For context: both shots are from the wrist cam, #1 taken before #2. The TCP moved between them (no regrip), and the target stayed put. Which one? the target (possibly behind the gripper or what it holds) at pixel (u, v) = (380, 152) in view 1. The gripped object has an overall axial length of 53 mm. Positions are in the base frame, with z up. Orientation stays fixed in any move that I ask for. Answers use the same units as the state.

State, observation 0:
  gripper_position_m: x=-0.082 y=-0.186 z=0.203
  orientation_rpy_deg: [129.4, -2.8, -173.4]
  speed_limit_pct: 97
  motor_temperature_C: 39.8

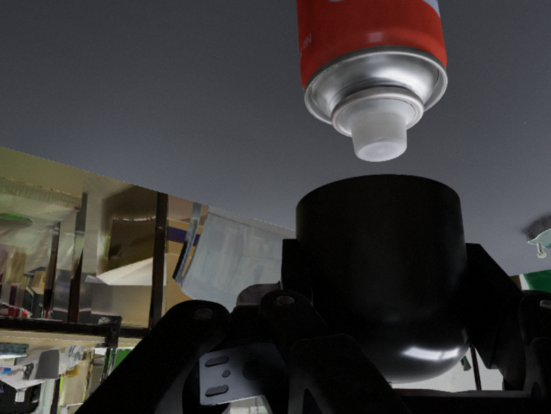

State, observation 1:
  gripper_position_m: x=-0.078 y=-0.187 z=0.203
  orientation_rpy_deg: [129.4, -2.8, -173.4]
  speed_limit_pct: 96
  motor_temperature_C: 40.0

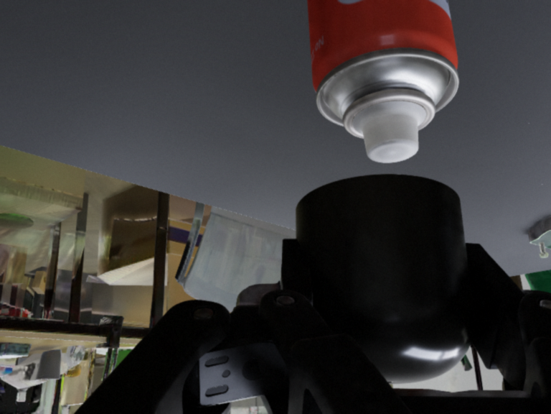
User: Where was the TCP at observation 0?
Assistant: x=-0.082 y=-0.186 z=0.203
